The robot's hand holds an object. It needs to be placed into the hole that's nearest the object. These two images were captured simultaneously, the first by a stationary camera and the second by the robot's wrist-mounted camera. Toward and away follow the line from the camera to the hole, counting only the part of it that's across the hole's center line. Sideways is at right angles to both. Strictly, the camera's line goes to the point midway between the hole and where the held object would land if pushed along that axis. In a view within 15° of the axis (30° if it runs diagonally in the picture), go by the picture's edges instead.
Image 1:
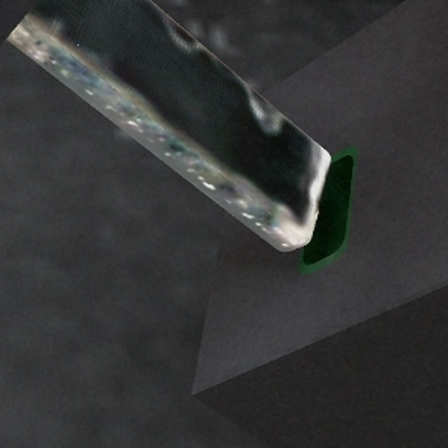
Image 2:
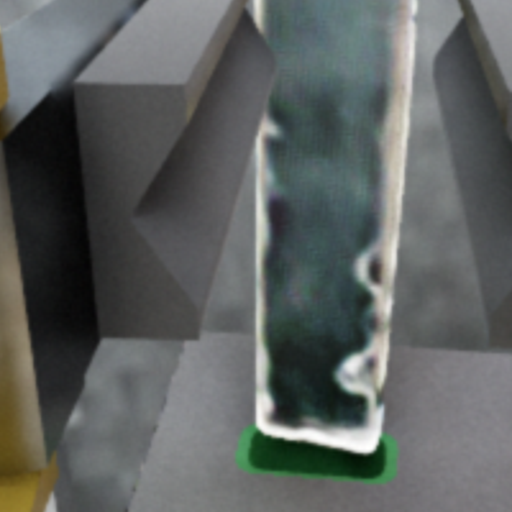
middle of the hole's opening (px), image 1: [328, 209]
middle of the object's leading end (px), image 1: [312, 207]
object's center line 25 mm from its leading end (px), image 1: [214, 128]
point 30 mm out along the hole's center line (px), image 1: [212, 114]
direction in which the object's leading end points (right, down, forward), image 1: [0.74, 0.48, 0.46]
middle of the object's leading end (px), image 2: [319, 434]
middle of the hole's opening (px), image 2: [317, 452]
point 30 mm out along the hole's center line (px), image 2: [319, 315]
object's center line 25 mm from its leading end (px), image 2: [322, 319]
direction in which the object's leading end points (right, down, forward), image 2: [-0.03, 0.87, 0.49]
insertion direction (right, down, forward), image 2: [-0.02, 0.86, 0.50]
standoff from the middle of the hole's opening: 2.2 mm
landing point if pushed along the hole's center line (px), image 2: [318, 443]
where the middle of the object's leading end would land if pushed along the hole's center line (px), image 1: [320, 213]
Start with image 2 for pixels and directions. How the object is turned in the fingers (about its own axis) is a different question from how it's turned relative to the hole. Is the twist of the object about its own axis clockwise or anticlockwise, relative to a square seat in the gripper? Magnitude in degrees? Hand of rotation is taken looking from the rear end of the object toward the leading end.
11° clockwise
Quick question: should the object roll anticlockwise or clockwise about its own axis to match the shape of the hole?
anticlockwise
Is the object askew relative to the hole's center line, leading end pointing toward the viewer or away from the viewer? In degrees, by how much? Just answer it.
1° toward
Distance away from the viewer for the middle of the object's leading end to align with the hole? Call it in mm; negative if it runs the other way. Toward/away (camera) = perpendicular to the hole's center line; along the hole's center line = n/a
-2.0
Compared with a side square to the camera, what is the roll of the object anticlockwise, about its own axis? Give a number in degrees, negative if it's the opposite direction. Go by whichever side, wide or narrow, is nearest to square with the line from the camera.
-12
